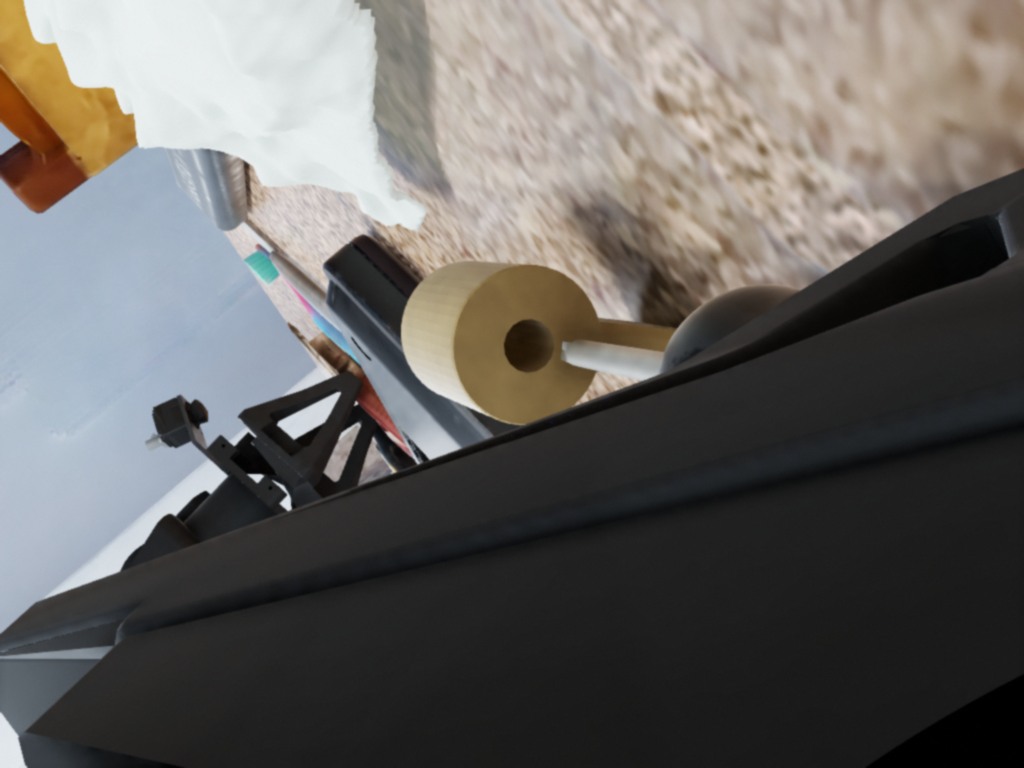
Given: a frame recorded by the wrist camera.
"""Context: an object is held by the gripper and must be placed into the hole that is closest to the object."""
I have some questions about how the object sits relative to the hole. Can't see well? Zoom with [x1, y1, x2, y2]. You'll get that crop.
[460, 250, 660, 450]
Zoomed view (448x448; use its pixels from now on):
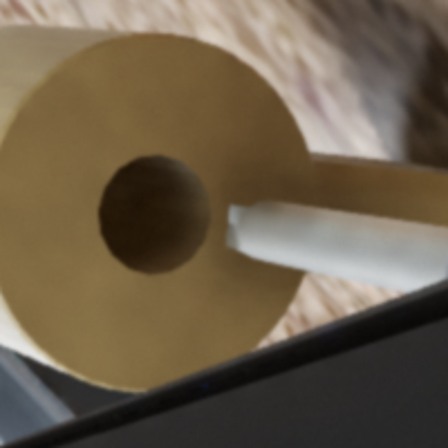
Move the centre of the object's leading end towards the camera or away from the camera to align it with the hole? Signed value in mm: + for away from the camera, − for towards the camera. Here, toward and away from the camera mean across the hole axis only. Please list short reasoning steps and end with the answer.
Leading end at (233, 224), hole at (154, 214)
Gap along the axis ≈ 1.9 mm
Pushed straight in, it lands at (225, 222)
Its miss has a component of 70.0 px away from the camera
Scale that way ≈ 10.69 px/mm
Offset = 70.0 / 10.69 = 6.5 mm
Final answer: -6.5
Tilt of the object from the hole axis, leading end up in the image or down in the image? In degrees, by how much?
Down, 1°
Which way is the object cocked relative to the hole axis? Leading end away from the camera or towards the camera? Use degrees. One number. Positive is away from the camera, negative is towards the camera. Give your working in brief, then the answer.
Leading end at (233, 224)
30 mm back along its center line: (344, 244)
If it were straight, that would be at (382, 259)
The difference has a component of 39.7 px towards the camera
At about 11.9 px/mm, that's 39.7 / 11.9 = 3.3 mm
Its back end leans asin(3.3 / 30) = 6° that way, so its leading end points away from the camera
Final answer: +6
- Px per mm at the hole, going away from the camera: 10.8
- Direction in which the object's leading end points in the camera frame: [-0.24, -0.08, 0.97]
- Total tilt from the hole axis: 6°
